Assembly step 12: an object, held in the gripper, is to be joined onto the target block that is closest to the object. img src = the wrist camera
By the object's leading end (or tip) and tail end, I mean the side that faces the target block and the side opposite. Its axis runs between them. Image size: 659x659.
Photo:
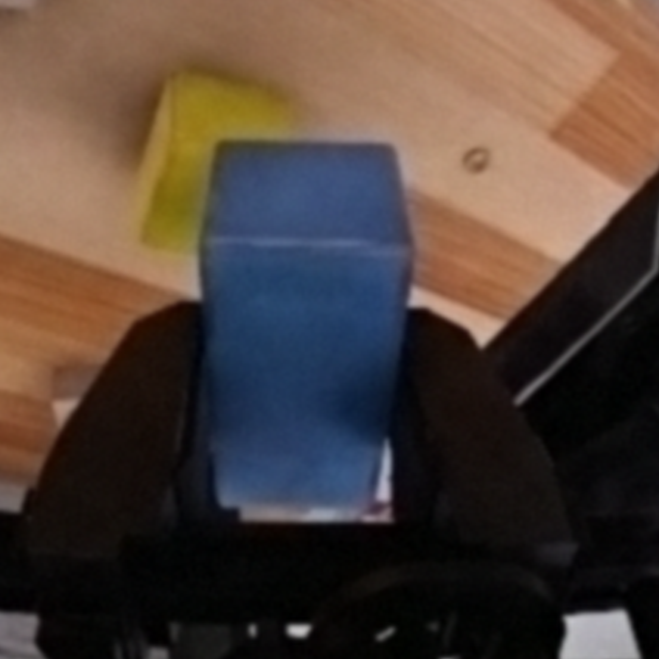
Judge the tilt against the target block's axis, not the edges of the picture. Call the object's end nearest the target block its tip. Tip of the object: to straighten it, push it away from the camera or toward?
Toward
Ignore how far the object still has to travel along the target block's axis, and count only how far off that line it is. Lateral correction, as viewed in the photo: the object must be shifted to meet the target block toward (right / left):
Left
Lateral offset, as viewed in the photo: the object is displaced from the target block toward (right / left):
Right
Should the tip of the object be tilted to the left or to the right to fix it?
The tip should be tilted to the left.
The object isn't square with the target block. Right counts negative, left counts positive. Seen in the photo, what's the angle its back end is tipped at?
8°
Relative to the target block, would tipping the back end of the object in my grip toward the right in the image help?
Yes
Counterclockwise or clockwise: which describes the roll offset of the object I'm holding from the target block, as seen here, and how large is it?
Counterclockwise, 19°.
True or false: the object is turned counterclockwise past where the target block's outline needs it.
True
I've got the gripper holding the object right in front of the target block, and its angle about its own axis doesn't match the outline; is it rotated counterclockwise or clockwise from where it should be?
It's rotated 19° counterclockwise from where it should be.
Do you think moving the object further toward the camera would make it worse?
Yes
